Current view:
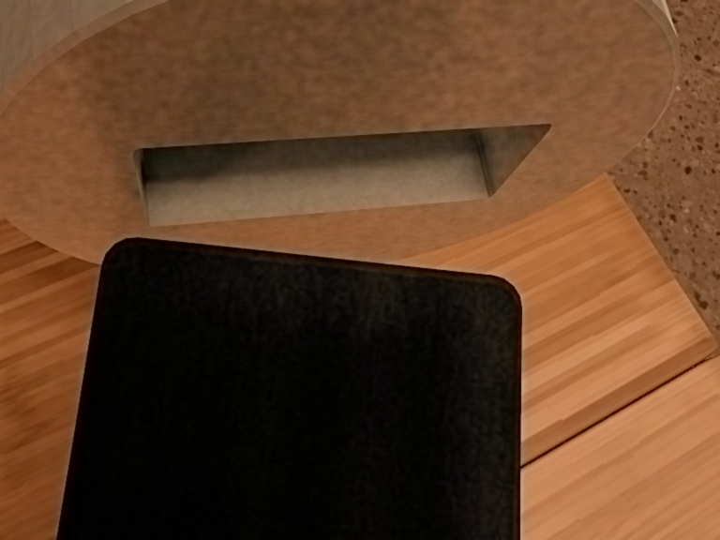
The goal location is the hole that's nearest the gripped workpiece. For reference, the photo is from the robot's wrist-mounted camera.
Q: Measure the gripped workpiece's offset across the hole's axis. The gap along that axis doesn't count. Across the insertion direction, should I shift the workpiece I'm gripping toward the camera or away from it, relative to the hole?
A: I should shift it toward the camera.

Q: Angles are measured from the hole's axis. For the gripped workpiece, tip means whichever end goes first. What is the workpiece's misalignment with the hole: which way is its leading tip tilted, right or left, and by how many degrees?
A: Right, 13 degrees

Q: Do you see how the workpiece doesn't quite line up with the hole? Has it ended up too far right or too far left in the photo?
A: It's ended up too far left.

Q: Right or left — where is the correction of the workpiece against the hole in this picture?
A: Right

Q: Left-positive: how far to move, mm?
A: -7 mm
